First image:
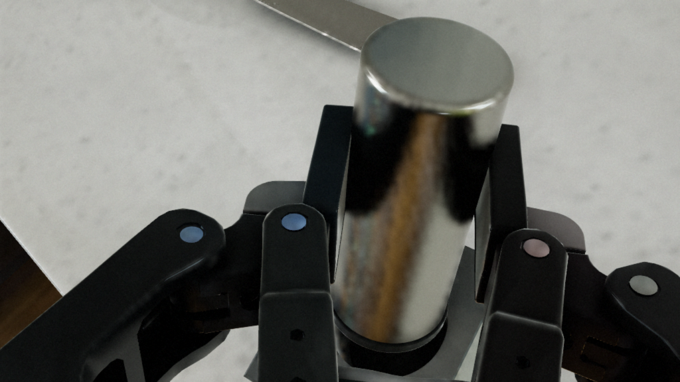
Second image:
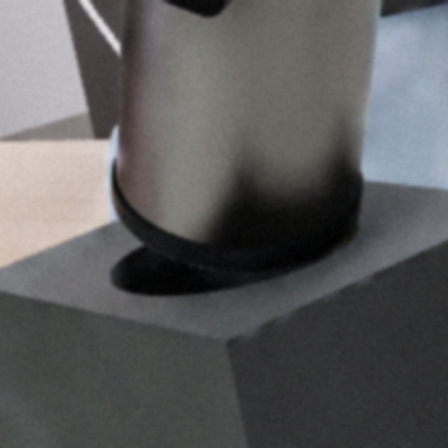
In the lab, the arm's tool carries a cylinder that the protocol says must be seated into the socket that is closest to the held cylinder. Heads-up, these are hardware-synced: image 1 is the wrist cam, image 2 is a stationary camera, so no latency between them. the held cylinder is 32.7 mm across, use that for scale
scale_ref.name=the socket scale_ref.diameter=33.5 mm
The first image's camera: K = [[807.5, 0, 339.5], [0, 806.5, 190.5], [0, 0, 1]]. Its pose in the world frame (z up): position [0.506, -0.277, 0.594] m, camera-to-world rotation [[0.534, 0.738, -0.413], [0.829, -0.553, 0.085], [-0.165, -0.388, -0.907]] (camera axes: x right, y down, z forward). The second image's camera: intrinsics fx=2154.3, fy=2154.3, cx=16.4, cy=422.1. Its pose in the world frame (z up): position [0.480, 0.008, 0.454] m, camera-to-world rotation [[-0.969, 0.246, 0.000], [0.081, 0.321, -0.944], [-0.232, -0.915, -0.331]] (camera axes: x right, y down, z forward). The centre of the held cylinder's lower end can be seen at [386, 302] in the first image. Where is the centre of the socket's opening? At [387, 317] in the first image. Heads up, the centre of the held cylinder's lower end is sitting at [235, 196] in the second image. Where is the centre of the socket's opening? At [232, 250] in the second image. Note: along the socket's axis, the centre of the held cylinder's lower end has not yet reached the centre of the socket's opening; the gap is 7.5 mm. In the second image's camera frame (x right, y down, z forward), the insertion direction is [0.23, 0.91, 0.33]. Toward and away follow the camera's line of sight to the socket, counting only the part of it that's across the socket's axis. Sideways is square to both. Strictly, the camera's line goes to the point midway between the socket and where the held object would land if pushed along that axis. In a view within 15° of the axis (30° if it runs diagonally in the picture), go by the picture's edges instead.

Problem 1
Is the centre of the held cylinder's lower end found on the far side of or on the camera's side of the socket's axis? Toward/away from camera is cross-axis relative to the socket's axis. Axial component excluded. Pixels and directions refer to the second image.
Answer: camera's side

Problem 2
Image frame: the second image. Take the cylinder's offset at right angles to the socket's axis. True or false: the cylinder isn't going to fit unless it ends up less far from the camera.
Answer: False

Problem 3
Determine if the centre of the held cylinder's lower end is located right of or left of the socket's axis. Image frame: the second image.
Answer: right

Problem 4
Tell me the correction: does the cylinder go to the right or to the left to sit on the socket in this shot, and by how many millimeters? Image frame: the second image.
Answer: To the left, 1.8 millimeters

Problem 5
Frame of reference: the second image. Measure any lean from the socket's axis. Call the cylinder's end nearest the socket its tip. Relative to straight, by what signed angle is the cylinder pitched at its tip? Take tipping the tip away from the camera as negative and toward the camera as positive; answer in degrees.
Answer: -22°

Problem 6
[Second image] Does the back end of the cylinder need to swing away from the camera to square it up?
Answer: Yes

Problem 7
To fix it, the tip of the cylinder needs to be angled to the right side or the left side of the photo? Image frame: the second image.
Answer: It needs to be angled to the right side.
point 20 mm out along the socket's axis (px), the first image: [378, 298]
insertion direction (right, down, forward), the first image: [0.17, 0.39, 0.91]
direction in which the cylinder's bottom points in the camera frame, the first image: [-0.09, 0.70, 0.71]
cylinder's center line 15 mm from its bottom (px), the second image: [242, 100]
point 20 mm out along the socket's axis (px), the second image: [201, 105]
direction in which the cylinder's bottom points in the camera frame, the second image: [0.01, 0.74, 0.67]
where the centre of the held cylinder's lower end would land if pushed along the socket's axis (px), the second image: [246, 250]
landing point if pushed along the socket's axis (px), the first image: [389, 309]

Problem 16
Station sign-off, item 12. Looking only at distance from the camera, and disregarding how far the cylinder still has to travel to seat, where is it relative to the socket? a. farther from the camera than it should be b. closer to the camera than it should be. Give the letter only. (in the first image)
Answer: a
